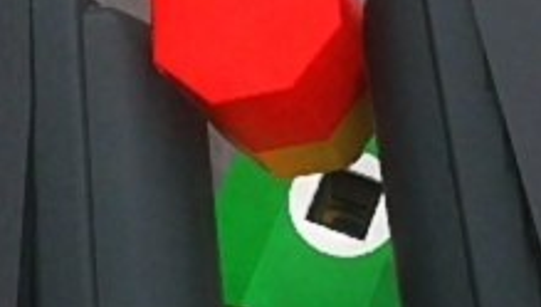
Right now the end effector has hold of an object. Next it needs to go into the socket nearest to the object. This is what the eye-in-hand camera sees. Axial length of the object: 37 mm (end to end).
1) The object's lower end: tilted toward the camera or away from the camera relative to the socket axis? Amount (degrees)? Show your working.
Lower end at (346, 150)
30 mm back along its center line: (266, 40)
If it were straight, that would be at (348, 15)
The difference has a component of 21.5 px toward the camera
At about 10.32 px/mm, that's 21.5 / 10.32 = 2.1 mm
Its rear end leans asin(2.1 / 30) = 4° that way, so its lower end points away from the camera
Final answer: 4 deg away
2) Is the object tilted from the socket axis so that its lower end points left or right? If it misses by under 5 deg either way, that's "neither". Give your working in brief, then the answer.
Lower end at (346, 150)
30 mm back along its center line: (266, 40)
If it were straight, that would be at (348, 15)
The difference has a component of 80.9 px left
At about 11.65 px/mm, that's 80.9 / 11.65 = 6.9 mm
Its rear end leans asin(6.9 / 30) = 13° that way, so its lower end points right
Final answer: Right
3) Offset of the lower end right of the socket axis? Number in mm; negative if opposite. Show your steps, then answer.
Lower end at (346, 150), socket at (345, 201)
Gap along the axis ≈ 14.0 mm
Pushed straight in, it lands at (345, 197)
Its miss has a component of 0.1 px left
Scale that way ≈ 8.65 px/mm
Offset = 0.1 / 8.65 = 0.0 mm
Final answer: 0.0
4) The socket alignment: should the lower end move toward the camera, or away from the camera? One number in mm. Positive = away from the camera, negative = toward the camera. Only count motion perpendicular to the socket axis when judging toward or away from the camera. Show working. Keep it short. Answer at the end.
Lower end at (346, 150), socket at (345, 201)
Gap along the axis ≈ 14.0 mm
Pushed straight in, it lands at (345, 197)
Its miss has a component of 3.9 px away from the camera
Scale that way ≈ 8.25 px/mm
Offset = 3.9 / 8.25 = 0.5 mm
Final answer: -0.5
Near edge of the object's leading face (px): (346, 171)
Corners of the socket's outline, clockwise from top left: (329, 166), (382, 185), (362, 237), (308, 217)
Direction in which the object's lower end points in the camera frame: [0.29, 0.45, 0.85]
